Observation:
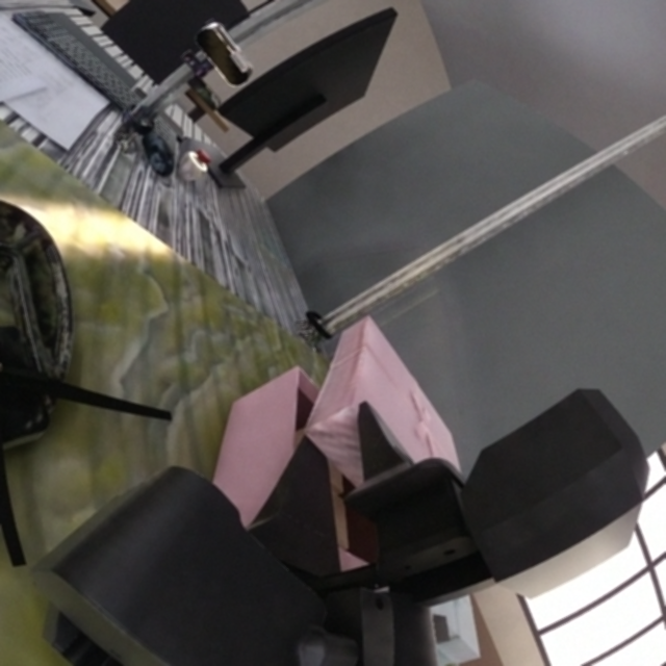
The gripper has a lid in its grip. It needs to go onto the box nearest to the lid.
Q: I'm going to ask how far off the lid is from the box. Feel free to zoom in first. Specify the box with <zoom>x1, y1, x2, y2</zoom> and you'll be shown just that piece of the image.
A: <zoom>130, 270, 510, 650</zoom>
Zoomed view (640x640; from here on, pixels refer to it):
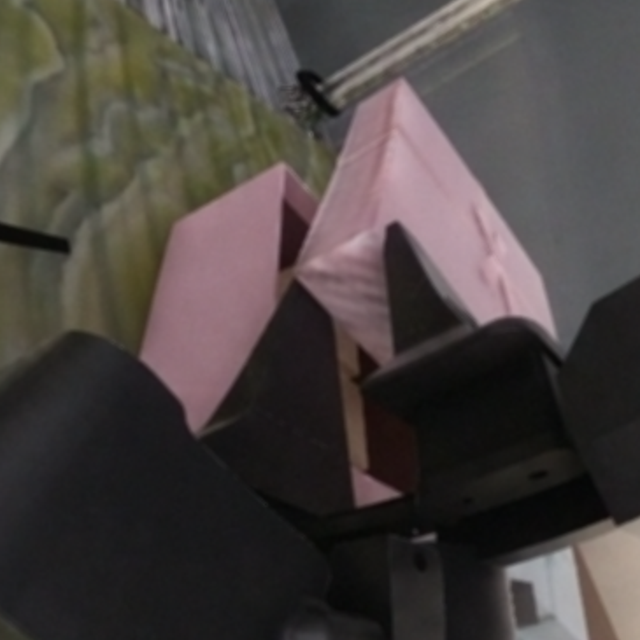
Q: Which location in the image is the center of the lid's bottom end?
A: (436, 291)
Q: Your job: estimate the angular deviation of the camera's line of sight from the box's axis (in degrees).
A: 68 degrees
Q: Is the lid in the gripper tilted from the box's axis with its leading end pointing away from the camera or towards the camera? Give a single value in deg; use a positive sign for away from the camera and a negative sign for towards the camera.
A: 5
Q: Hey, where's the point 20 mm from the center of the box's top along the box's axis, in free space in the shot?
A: (410, 332)
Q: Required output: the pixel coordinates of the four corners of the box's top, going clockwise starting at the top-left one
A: (282, 158), (422, 313), (466, 529), (266, 421)
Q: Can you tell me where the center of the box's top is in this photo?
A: (373, 349)
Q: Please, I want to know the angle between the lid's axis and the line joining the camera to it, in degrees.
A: 71 degrees
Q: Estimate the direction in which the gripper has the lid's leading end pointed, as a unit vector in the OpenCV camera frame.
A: [-0.79, 0.53, 0.30]
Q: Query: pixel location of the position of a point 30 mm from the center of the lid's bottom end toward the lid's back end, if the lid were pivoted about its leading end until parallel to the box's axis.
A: (496, 261)
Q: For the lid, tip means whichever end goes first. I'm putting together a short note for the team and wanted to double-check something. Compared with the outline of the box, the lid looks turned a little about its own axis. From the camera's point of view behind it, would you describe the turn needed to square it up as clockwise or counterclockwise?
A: Counterclockwise
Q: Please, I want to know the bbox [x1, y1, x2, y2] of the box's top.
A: [266, 158, 466, 529]
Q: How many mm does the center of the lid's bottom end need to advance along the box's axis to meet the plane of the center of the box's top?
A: 39 mm
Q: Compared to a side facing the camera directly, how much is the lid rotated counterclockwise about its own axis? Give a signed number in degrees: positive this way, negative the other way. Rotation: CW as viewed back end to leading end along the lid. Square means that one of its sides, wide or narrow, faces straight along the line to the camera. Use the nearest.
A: 33
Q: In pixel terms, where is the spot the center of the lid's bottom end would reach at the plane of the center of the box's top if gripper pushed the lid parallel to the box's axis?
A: (362, 327)
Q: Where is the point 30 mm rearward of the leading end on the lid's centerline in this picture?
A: (495, 261)
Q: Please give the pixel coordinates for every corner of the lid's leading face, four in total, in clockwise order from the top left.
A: (357, 104), (501, 297), (527, 511), (291, 272)
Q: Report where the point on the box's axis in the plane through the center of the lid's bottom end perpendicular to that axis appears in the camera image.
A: (448, 314)
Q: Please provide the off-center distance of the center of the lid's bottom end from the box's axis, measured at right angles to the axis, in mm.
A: 12 mm
